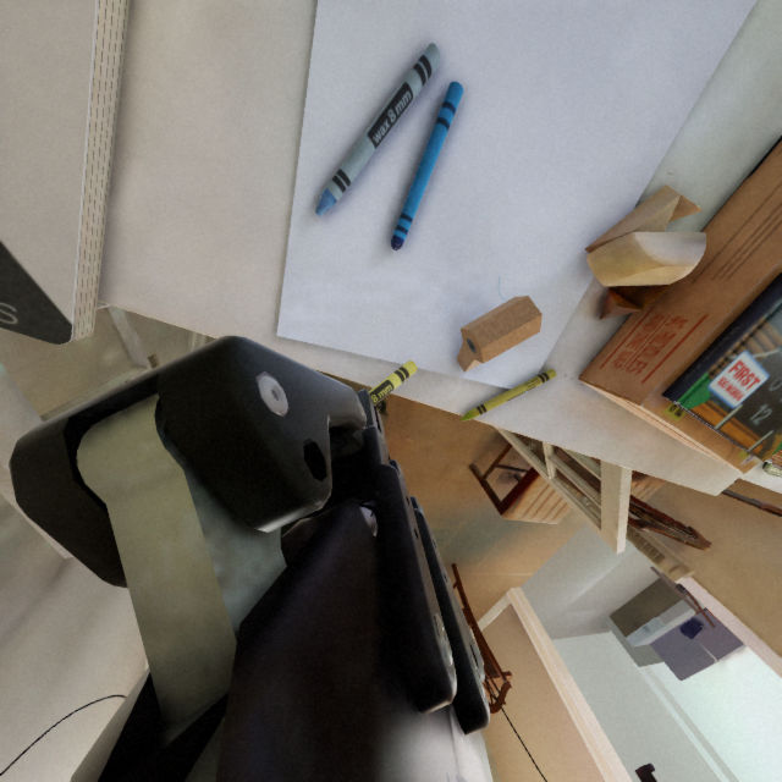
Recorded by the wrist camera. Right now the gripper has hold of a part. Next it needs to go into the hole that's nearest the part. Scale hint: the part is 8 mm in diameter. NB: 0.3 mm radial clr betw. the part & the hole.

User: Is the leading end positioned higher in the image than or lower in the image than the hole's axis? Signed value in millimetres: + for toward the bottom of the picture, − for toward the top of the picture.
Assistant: -7
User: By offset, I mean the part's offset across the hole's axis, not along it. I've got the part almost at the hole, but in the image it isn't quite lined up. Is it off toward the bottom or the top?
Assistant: top
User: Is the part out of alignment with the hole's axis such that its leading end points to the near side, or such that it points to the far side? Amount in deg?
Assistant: 27° to the far side
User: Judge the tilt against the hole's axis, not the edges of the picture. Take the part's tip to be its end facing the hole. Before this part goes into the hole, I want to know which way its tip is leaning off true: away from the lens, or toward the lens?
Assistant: Away from the lens
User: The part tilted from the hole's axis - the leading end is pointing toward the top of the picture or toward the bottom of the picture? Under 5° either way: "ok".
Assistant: Up
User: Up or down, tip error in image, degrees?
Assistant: Up 8°
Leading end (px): [412, 365]
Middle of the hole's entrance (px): [471, 345]
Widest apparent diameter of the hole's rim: 15 px
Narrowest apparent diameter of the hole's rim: 5 px
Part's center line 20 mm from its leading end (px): [389, 384]
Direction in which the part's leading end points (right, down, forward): [0.71, -0.58, 0.39]
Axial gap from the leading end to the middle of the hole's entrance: 36 mm
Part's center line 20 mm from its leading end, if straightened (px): [384, 382]
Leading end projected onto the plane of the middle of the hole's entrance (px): [465, 335]
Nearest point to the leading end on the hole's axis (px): [418, 375]
